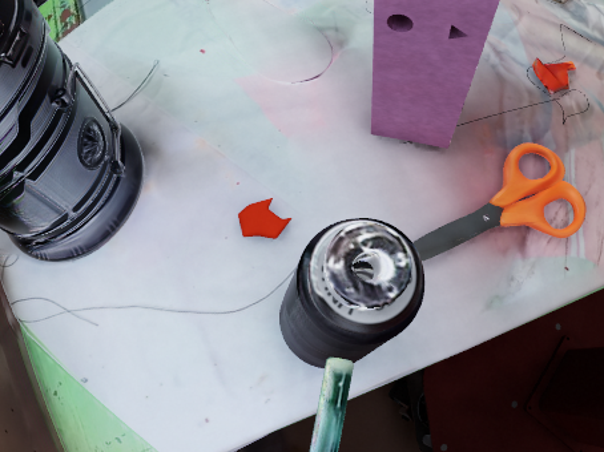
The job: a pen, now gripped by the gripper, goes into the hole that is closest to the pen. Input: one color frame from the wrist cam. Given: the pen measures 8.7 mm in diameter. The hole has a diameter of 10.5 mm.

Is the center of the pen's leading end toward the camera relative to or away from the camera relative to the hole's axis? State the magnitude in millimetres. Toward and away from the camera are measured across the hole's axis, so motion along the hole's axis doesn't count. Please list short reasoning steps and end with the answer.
Leading end at (340, 359), hole at (399, 23)
Gap along the axis ≈ 137.7 mm
Pushed straight in, it lands at (401, 27)
Its miss has a component of 4.3 px away from the camera
Scale that way ≈ 1.63 px/mm
Offset = 4.3 / 1.63 = 2.6 mm
Final answer: Away, 2.6 mm

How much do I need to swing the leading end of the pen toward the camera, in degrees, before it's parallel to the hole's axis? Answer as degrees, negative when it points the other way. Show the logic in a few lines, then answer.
If it were straight, the pen would be seen about 87° from end-on
It's seen about 87° from end-on
Its tail end leans 87 - 87 = 0°
Final answer: 0

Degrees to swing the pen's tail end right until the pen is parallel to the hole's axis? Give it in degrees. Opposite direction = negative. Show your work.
Leading end at (340, 359)
20 mm back along its center line: (329, 422)
If it were straight, that would be at (328, 422)
The difference has a component of 0.6 px right
At about 3.22 px/mm, that's 0.6 / 3.22 = 0.2 mm
Its tail end leans asin(0.2 / 20) = 1° that way, so its leading end points left
Final answer: -1

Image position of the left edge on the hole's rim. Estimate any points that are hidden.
(386, 20)

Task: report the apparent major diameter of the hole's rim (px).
27 px

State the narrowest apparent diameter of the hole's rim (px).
17 px

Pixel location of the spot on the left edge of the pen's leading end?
(326, 356)
